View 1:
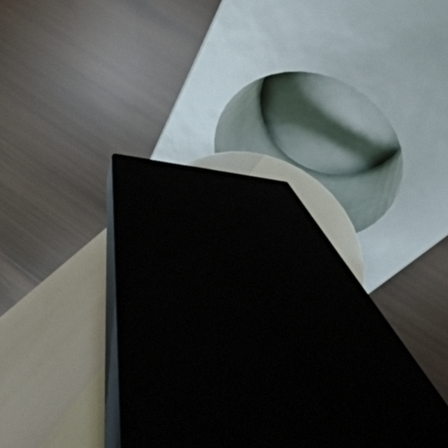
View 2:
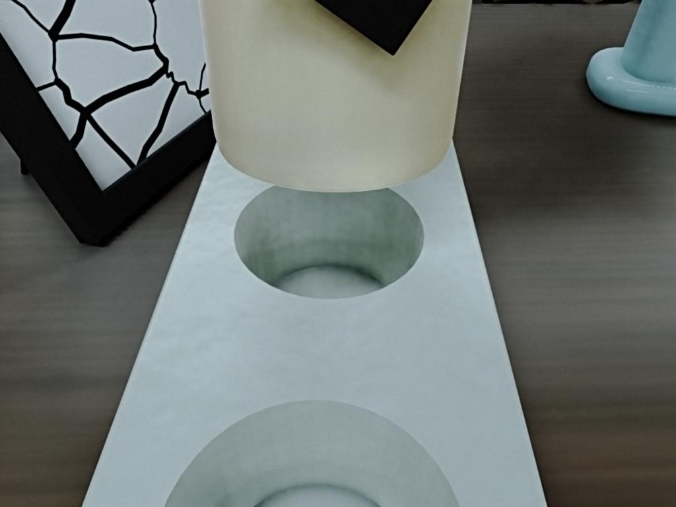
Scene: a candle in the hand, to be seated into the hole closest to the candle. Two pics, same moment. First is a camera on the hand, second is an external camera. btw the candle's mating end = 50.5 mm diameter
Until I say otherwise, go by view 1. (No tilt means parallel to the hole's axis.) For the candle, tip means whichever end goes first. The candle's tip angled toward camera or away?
away
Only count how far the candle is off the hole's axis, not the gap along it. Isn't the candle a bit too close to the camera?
No
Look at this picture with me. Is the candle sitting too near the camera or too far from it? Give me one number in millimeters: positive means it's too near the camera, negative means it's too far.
-8 mm
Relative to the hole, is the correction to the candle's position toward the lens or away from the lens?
Toward the lens
